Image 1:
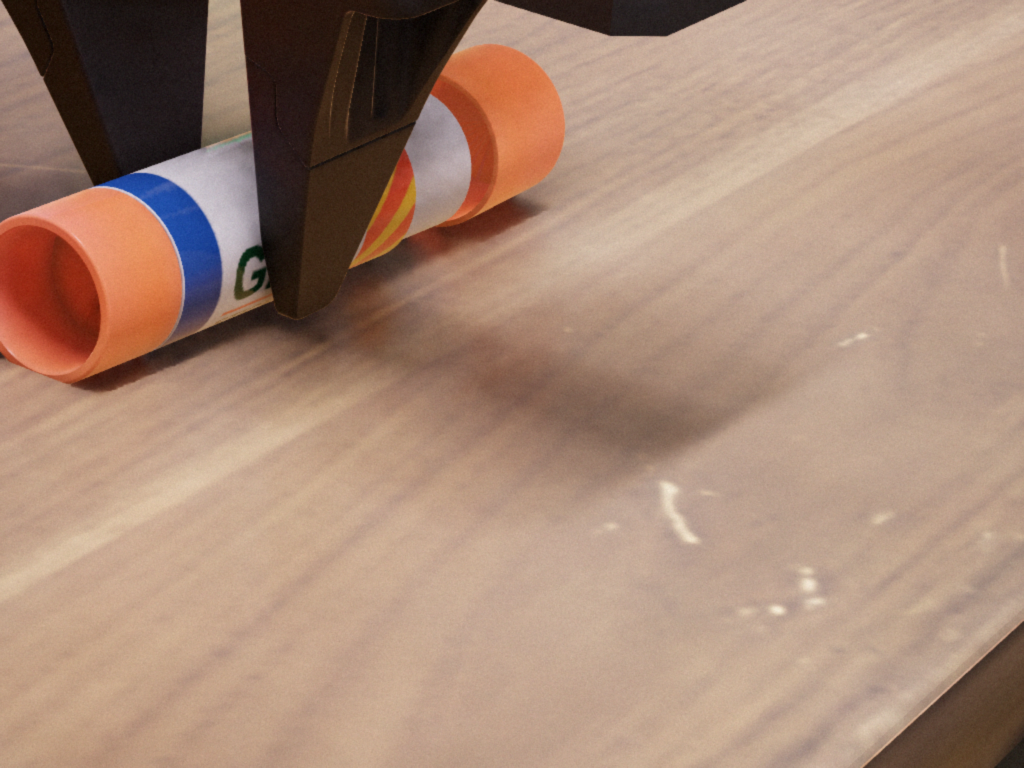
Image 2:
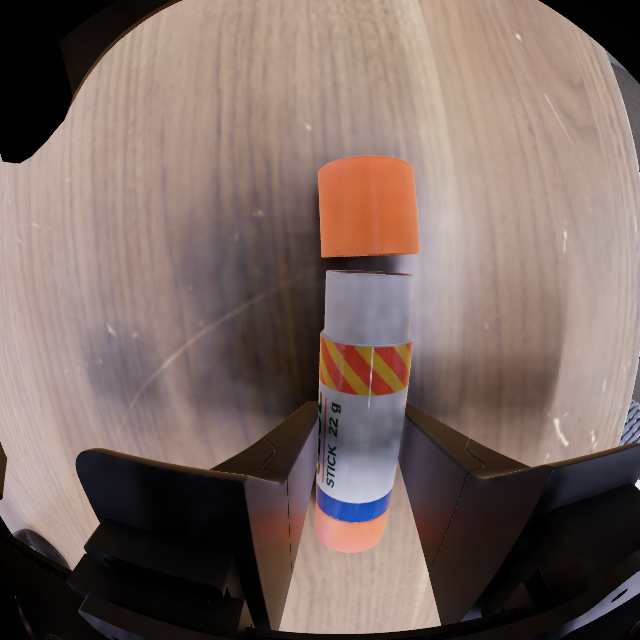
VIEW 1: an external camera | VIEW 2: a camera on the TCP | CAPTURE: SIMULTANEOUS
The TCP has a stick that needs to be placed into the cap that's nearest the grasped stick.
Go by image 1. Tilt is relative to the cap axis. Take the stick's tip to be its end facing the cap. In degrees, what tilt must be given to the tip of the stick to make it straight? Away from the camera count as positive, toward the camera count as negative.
+4°

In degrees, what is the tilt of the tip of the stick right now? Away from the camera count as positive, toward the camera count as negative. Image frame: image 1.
-4°

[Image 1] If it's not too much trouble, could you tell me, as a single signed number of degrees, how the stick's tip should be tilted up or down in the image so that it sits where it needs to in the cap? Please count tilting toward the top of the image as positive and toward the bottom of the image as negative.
+2°
